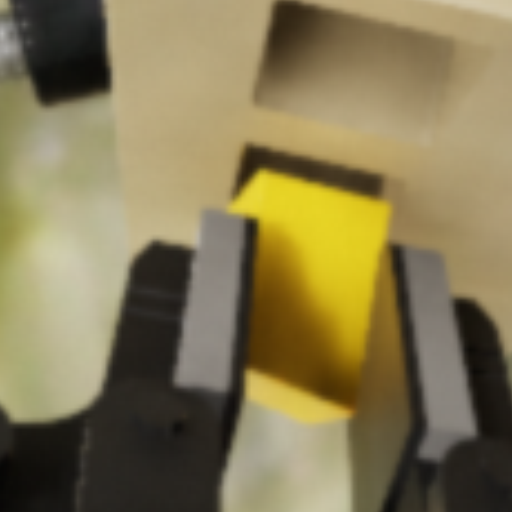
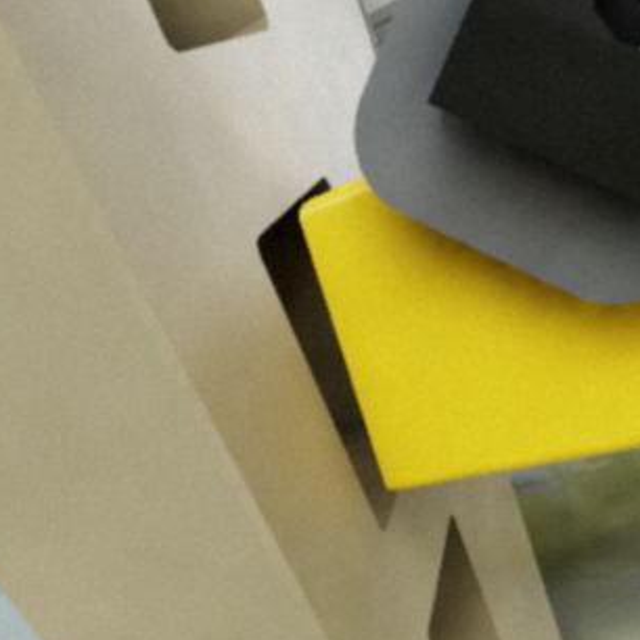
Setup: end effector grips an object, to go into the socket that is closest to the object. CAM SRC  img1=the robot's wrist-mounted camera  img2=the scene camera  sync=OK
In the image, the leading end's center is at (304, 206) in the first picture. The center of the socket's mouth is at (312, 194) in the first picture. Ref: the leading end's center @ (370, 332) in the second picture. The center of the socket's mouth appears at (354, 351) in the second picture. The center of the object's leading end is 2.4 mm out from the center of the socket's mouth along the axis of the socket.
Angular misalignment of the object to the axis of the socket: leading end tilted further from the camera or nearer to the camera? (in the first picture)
nearer
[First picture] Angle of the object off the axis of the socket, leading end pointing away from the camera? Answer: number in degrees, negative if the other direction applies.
-2
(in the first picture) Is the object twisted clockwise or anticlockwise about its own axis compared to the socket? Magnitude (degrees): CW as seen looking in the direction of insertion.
clockwise, 8 degrees
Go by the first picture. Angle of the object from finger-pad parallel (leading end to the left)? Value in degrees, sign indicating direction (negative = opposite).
-2
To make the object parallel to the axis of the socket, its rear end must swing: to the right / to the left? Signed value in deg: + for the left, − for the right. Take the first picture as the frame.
1
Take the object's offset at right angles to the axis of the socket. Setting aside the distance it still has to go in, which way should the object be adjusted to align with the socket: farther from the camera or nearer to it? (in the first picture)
Farther
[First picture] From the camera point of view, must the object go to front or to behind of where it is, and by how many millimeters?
To behind, 2 mm
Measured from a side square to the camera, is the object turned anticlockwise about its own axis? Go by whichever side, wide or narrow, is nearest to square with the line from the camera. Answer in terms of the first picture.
no
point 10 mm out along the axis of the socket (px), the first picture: (297, 266)
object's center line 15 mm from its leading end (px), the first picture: (282, 316)
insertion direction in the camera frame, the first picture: [0.21, -0.96, 0.17]
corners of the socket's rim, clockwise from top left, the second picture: (253, 241), (325, 174), (419, 423), (383, 538)
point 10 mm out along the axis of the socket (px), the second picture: (461, 320)
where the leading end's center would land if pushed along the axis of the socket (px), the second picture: (346, 340)
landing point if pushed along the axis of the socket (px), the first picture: (308, 190)
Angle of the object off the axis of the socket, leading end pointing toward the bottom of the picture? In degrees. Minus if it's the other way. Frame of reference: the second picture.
-1
